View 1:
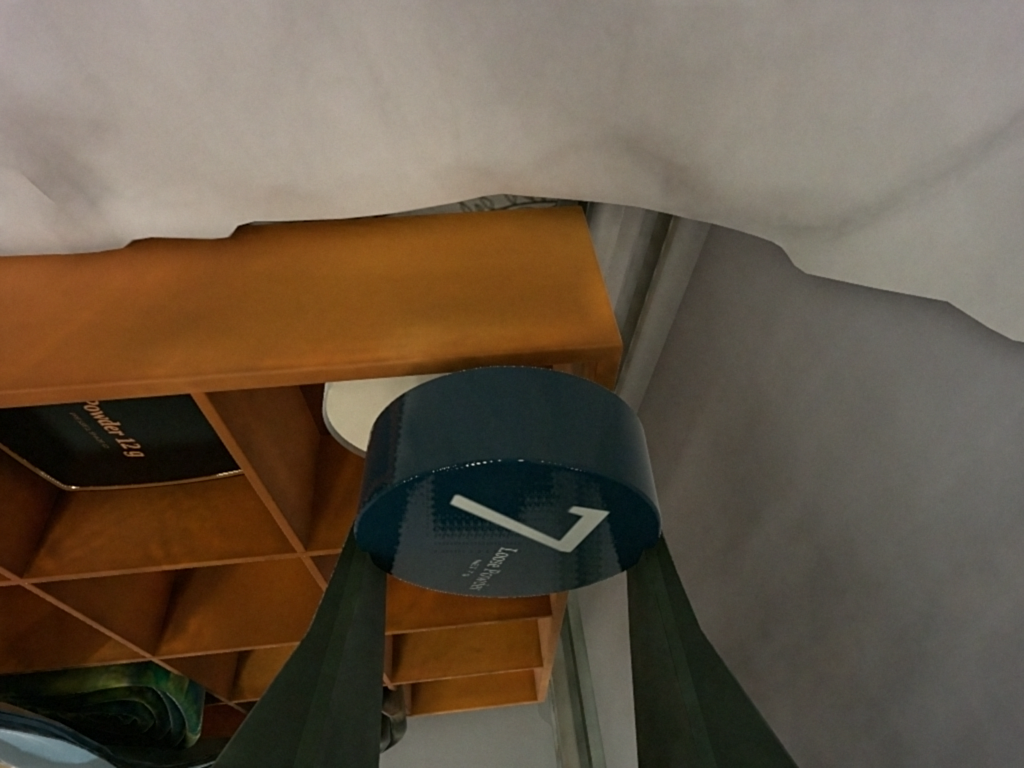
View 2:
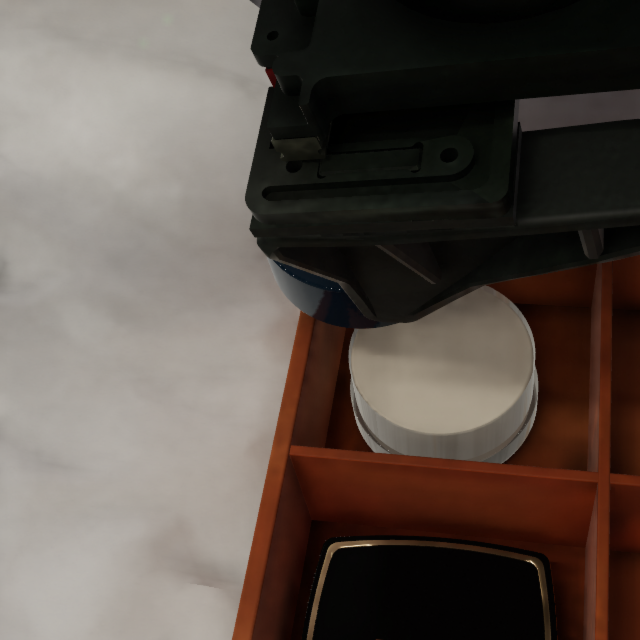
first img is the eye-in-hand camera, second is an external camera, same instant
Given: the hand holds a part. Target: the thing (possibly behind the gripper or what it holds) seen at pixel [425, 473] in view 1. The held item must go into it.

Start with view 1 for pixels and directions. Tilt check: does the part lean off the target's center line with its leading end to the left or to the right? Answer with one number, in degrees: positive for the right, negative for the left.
5

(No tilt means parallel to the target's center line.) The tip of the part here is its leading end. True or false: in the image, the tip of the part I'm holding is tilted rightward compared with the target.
True

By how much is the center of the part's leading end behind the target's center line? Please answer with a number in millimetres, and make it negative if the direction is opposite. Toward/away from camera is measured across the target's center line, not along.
-26.6

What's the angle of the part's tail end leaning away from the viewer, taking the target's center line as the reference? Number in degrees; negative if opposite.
-1

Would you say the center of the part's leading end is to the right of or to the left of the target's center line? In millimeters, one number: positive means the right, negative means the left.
19.3

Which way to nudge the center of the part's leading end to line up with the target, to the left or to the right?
Left
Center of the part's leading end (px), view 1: (507, 455)
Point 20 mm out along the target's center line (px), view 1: (426, 546)
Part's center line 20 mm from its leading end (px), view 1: (508, 543)
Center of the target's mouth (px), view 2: (454, 328)
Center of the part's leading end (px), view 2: (368, 240)
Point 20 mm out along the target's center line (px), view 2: (452, 287)
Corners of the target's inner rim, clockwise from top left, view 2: (336, 211), (604, 222), (599, 472), (289, 445)
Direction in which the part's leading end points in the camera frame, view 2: [0.16, 0.49, 0.85]
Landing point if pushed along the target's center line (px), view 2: (373, 267)
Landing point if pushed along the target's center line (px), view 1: (501, 408)
